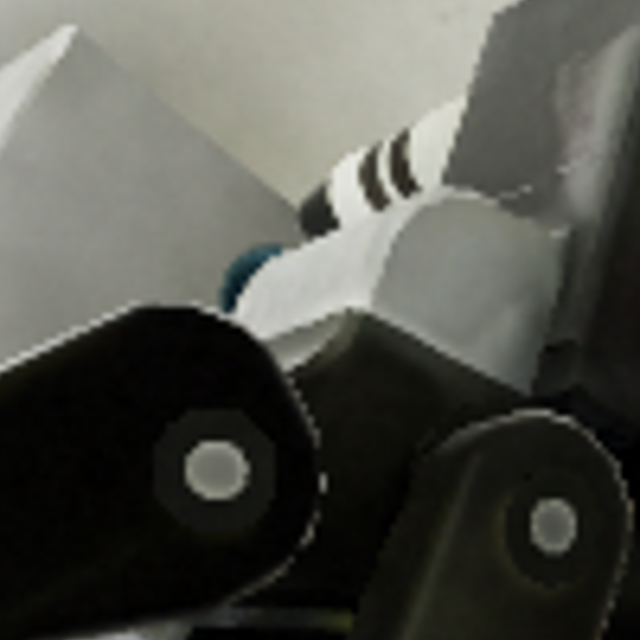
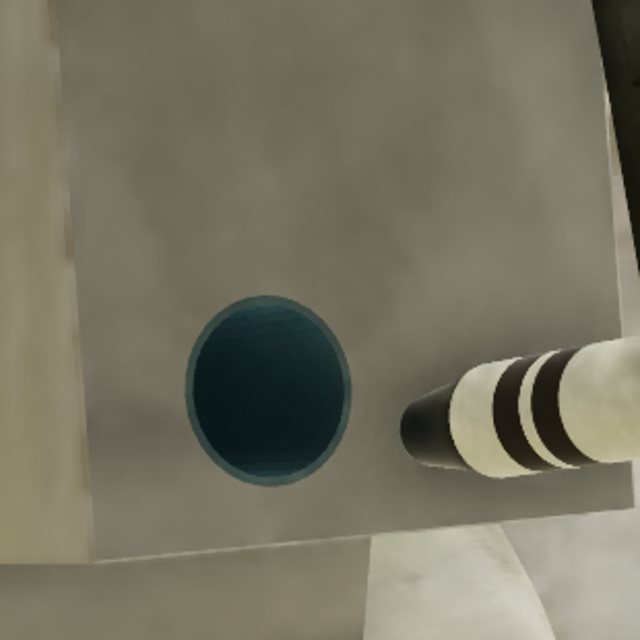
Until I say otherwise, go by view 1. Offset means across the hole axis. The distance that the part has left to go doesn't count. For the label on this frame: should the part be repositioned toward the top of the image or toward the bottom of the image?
Bottom

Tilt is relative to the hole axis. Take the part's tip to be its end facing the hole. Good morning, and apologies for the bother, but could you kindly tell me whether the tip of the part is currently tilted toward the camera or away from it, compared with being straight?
Away

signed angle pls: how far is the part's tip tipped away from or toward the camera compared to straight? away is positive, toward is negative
+4.9°

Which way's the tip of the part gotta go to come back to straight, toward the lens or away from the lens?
Toward
